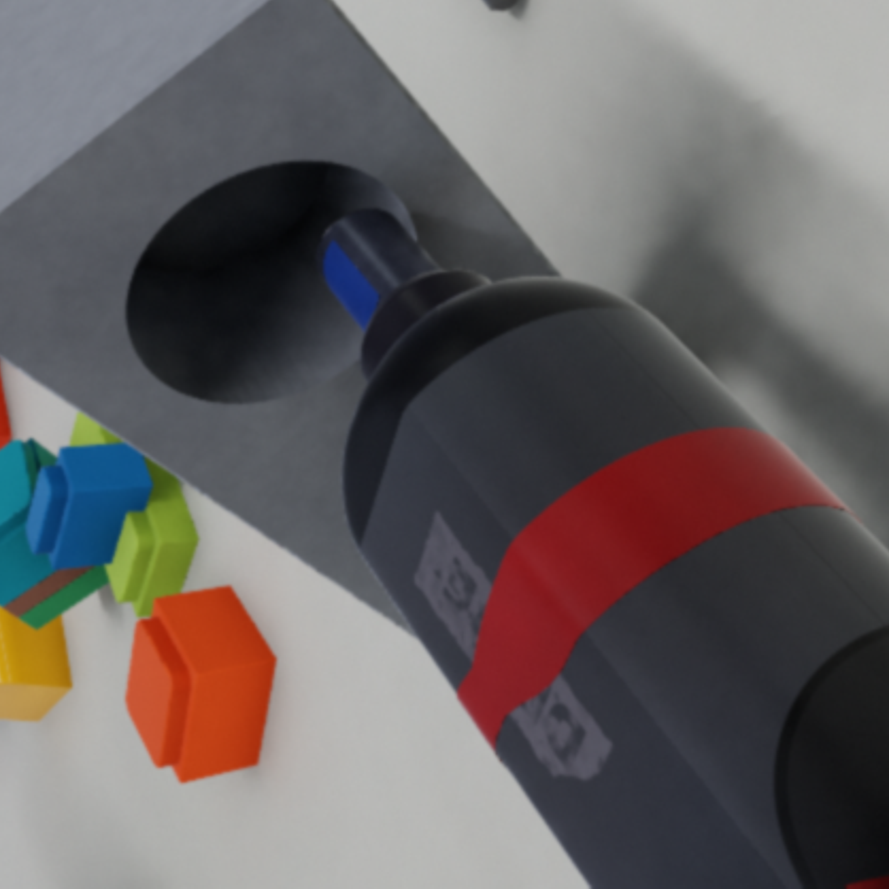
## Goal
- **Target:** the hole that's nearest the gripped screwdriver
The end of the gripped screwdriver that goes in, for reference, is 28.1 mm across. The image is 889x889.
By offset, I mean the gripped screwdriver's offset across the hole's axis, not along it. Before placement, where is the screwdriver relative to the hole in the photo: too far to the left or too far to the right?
It's too far to the right.
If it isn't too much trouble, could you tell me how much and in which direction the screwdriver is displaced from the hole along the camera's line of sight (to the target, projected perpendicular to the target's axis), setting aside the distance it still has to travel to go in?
1 mm toward the camera
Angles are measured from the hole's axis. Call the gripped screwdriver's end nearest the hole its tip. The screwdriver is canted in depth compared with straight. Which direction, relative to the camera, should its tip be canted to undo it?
Away from the camera
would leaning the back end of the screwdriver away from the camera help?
no
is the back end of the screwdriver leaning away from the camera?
yes
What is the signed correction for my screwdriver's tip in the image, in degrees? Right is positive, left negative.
4.1°
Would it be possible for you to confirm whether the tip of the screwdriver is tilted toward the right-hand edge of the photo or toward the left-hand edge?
It is tilted toward the left-hand edge.
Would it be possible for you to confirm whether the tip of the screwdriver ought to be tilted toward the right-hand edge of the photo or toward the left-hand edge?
It ought to be tilted toward the right-hand edge.
